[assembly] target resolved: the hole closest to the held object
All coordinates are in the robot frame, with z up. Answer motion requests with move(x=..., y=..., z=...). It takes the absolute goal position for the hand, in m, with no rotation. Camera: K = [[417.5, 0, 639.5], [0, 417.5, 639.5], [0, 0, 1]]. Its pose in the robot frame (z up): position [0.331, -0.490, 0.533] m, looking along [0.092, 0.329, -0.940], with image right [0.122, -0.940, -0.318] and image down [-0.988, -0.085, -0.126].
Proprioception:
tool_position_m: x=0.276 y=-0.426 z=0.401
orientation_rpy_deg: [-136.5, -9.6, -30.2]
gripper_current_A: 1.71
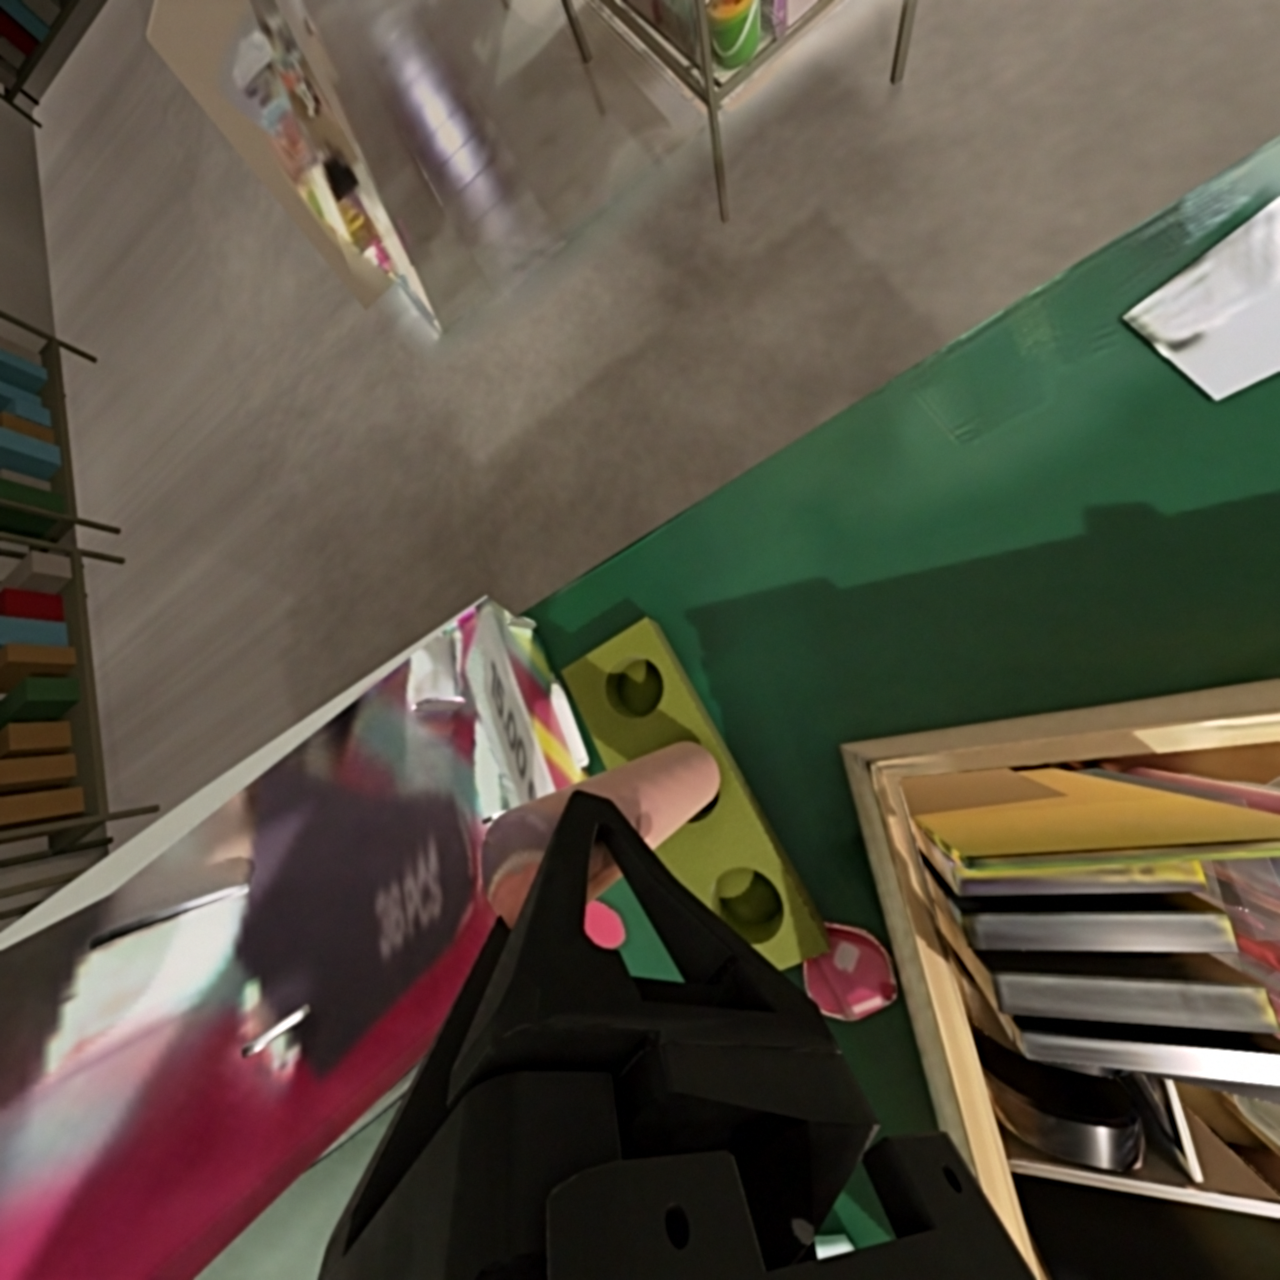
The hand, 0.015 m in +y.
move(x=0.276, y=-0.411, z=0.401)
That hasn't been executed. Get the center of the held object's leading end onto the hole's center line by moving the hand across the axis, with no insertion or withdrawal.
move(x=0.266, y=-0.423, z=0.401)
